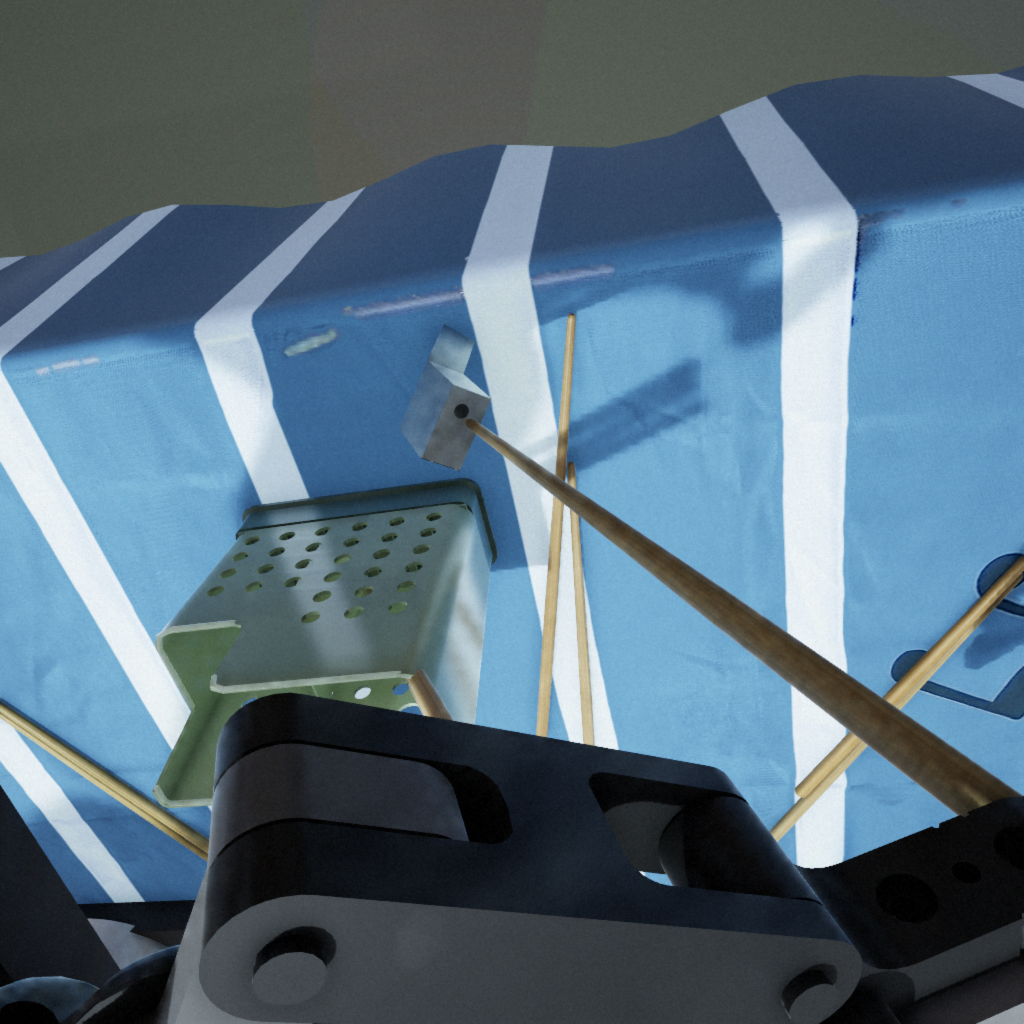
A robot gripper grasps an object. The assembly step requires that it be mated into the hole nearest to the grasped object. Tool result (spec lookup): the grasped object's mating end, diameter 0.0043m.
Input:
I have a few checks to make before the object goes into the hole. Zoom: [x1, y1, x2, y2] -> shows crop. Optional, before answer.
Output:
[410, 380, 510, 480]
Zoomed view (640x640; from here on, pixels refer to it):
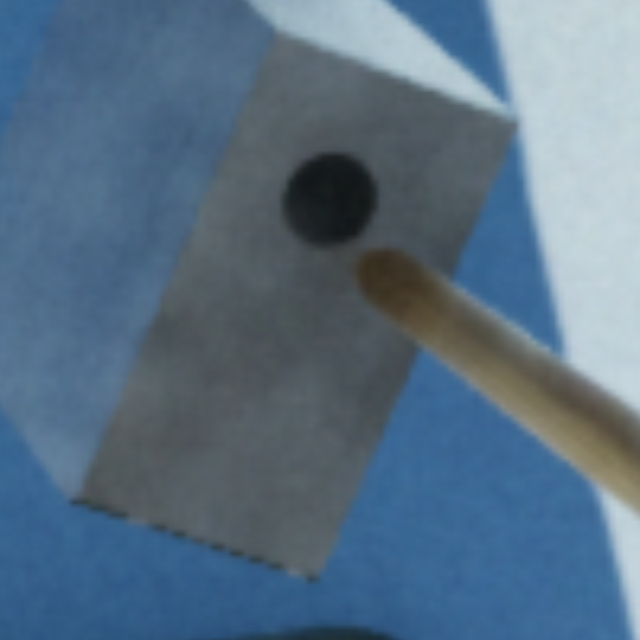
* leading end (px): x=374, y=267

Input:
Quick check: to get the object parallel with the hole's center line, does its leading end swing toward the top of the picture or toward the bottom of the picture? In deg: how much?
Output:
up, 3°

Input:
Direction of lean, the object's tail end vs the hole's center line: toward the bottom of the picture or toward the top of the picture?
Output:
up
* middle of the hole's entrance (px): x=329, y=200
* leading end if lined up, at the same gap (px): x=341, y=212
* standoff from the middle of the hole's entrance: 2.4 mm
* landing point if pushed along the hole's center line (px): x=362, y=255
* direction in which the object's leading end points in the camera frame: [-0.38, -0.34, 0.86]
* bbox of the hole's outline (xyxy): [282, 152, 376, 247]
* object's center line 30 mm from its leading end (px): x=556, y=402
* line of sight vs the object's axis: 24°

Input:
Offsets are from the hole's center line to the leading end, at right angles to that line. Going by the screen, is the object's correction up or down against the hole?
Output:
The correction is up on the screen.
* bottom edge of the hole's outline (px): x=331, y=247
